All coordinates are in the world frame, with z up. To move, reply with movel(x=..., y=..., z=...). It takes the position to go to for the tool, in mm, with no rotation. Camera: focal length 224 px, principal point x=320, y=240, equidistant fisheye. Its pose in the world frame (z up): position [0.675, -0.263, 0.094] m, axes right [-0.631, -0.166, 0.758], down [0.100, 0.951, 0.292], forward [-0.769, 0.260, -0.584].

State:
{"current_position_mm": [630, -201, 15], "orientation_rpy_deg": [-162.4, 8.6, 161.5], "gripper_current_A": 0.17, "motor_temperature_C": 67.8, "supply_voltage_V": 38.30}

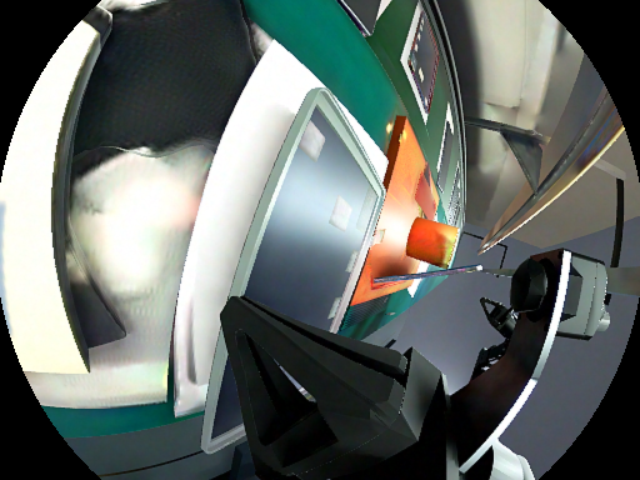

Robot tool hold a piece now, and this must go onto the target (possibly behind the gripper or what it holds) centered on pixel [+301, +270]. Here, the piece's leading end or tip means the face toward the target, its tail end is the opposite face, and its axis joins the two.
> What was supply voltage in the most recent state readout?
38.30 V

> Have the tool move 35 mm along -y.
movel(x=630, y=-236, z=15)
